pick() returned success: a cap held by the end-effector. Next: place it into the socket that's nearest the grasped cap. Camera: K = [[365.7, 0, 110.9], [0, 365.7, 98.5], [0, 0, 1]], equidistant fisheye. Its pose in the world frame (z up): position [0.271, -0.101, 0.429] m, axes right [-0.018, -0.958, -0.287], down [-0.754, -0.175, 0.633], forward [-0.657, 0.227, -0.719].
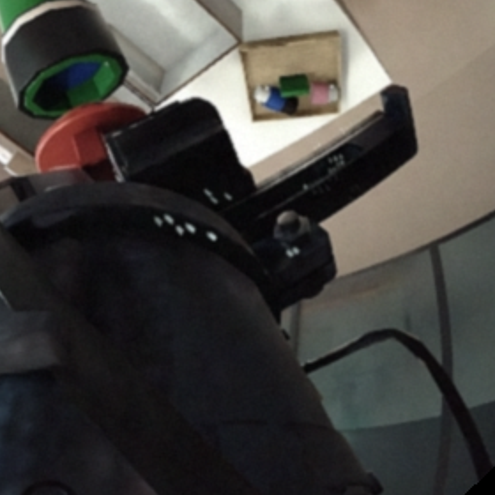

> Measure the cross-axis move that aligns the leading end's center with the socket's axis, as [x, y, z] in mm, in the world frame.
[-0.5, -0.3, -0.5]
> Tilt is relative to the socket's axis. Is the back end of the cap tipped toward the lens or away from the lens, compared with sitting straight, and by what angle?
Toward the lens, 16.5°
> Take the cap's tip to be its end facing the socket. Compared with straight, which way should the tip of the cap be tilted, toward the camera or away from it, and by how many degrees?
Toward the camera, 16.5°
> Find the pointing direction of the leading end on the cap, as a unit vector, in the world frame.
[0.08, 0.56, -0.83]
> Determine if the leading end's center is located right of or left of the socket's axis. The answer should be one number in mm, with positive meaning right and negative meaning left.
0
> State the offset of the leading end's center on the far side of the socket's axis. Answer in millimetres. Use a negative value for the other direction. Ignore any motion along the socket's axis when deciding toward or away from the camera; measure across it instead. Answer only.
-1
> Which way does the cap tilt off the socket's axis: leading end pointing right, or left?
Right
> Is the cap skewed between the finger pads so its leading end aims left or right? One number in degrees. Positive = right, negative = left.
-0.3
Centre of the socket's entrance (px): x=74, y=88
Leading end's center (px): x=91, y=130
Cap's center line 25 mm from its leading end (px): x=106, y=172
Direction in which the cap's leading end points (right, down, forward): [-0.30, -0.68, 0.67]
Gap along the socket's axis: 25 mm
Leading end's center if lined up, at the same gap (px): x=92, y=130
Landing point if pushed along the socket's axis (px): x=73, y=88
